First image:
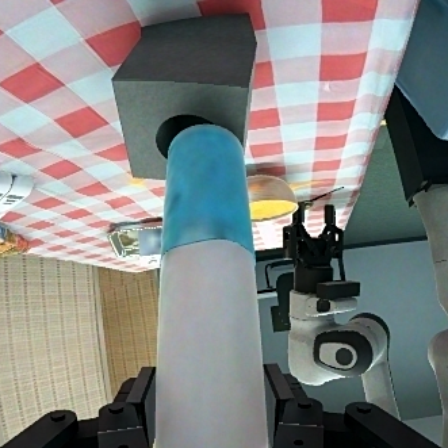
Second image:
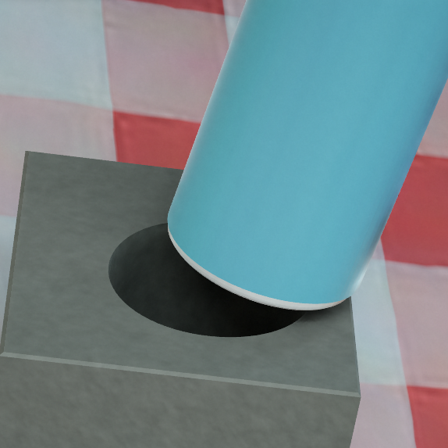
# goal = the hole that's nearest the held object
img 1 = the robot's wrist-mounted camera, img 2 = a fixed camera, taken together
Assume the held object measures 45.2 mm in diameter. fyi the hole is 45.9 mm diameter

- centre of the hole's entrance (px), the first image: [191, 143]
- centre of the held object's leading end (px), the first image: [205, 151]
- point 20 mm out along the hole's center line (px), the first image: [184, 165]
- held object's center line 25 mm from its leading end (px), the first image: [205, 178]
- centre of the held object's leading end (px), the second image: [258, 259]
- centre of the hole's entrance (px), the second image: [209, 277]
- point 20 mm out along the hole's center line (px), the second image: [222, 201]
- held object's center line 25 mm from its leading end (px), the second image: [296, 163]
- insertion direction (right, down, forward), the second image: [-0.13, 0.82, 0.56]
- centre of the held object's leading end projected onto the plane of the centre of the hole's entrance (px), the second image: [254, 282]
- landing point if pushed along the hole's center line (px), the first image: [207, 144]
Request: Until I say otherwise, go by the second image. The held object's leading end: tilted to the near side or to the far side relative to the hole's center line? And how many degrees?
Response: near side, 4°
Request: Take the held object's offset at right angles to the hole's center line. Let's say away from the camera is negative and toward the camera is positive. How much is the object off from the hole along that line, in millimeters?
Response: -1.4 mm
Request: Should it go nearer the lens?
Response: Yes
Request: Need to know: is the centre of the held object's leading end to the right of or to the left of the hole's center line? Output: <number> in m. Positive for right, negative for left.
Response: 0.0099
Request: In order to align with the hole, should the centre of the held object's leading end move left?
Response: yes
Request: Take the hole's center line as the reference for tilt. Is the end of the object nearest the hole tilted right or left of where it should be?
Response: left
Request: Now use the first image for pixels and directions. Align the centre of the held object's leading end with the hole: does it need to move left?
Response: yes
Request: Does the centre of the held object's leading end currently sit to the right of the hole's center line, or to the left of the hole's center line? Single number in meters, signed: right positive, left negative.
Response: 0.0097
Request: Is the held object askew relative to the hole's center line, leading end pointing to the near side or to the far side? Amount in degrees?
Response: far side, 5°
